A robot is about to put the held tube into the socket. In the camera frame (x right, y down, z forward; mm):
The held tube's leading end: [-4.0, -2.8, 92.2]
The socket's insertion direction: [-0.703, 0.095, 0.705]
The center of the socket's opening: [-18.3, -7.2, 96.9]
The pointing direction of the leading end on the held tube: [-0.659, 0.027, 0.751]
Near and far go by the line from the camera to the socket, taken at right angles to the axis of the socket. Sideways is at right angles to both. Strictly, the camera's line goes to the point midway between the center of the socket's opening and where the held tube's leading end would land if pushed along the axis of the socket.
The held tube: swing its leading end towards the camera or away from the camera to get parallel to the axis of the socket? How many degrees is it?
4° towards
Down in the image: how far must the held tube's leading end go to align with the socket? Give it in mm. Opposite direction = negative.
-7.0
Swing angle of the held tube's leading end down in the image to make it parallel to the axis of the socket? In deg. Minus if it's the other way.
+3
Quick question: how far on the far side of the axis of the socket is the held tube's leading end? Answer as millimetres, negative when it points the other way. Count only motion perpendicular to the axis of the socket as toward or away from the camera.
+5.5
